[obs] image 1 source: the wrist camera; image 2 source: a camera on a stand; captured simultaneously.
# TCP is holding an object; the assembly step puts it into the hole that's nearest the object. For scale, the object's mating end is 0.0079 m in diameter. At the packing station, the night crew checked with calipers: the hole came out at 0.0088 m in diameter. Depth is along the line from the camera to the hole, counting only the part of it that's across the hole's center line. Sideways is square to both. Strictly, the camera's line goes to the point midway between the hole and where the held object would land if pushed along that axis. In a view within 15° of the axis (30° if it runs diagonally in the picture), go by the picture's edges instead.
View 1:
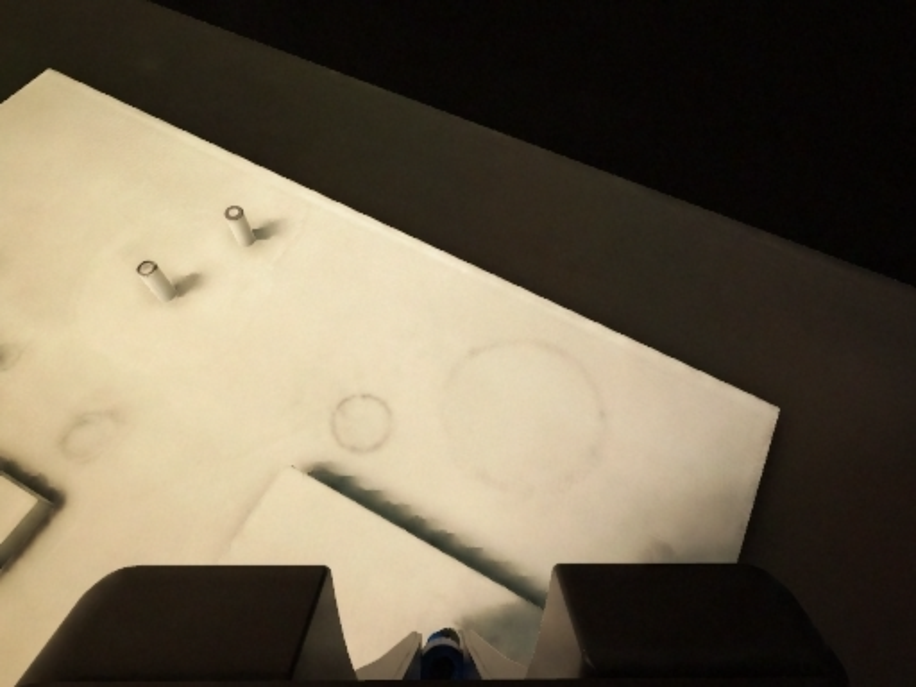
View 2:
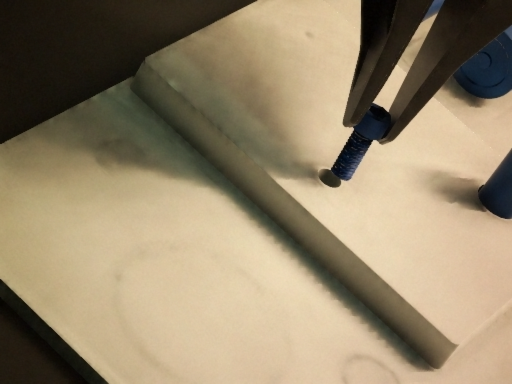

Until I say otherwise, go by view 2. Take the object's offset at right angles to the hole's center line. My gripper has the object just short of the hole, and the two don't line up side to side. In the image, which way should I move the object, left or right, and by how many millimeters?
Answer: Left, 2 mm
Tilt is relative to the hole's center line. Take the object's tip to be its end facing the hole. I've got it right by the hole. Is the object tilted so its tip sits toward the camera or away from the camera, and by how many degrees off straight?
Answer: Tip toward the camera, 10.0°
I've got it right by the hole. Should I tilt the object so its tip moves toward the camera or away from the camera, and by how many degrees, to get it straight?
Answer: Tip away from the camera, 10.0°
